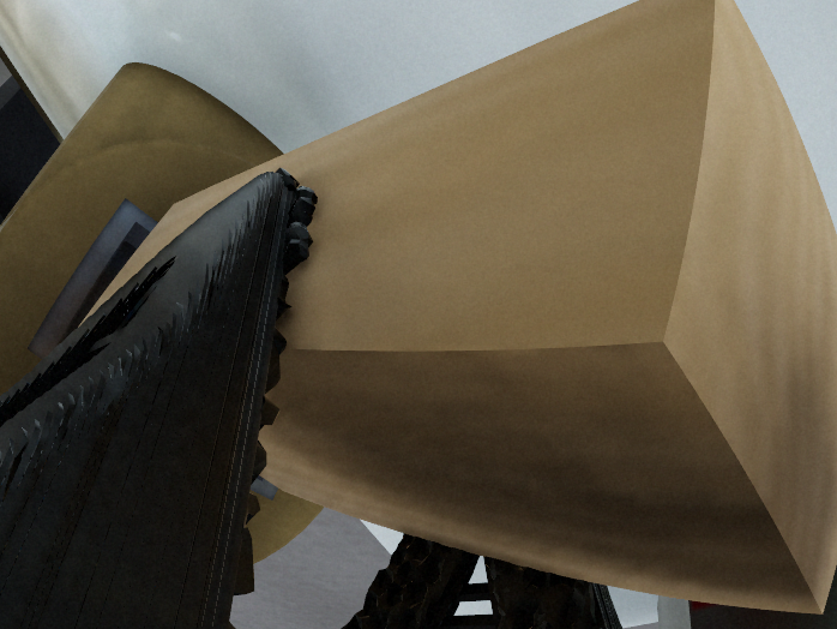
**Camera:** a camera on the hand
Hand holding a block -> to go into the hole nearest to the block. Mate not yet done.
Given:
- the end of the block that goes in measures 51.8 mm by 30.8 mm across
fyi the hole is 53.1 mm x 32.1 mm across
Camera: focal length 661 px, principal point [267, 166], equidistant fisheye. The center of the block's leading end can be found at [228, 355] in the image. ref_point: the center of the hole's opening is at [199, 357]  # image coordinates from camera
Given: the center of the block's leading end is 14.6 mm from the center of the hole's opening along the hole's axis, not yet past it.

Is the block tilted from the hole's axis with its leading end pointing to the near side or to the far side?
Far side
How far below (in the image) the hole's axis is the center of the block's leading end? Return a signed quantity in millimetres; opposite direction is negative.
0.2
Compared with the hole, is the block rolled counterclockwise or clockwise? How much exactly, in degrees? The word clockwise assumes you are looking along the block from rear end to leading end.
Clockwise, 4°
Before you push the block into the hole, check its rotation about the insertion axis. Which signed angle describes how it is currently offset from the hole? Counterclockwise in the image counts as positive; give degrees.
-4°
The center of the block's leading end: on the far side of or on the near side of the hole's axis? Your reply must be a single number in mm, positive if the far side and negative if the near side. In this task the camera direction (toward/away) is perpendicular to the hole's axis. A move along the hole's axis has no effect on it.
-1.8
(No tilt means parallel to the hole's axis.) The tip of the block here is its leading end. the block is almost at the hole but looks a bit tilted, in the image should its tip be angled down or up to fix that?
its tip should be angled down.
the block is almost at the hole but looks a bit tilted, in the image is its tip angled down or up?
its tip is angled up.
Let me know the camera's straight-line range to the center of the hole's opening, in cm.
13.7 cm
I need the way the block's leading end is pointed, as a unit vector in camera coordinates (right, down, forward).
[-0.50, 0.21, 0.84]
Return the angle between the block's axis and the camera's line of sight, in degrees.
27°
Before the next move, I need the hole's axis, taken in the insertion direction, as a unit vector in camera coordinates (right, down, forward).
[-0.55, 0.30, 0.78]
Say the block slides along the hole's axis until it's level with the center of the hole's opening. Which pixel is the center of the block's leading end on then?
[191, 359]
